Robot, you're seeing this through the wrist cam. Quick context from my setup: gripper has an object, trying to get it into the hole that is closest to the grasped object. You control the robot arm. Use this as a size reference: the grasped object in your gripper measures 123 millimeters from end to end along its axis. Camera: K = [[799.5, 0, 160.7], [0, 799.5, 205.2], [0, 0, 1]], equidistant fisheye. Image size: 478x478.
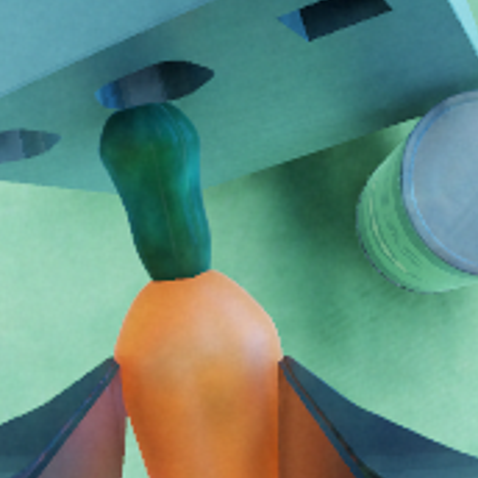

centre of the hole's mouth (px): x=155, y=85
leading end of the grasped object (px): x=138, y=105
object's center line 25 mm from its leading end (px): x=172, y=247
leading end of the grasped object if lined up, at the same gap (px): x=157, y=94
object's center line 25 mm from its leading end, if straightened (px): x=171, y=247
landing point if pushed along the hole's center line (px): x=136, y=96
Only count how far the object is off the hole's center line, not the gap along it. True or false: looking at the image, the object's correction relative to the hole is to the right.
True
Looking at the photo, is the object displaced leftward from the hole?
Yes
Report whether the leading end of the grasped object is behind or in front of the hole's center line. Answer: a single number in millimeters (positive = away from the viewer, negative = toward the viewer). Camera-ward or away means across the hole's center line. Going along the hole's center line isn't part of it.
4
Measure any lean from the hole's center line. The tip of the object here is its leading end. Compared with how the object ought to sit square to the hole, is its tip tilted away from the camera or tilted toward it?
Toward it
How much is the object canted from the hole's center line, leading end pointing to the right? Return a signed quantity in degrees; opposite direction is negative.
0
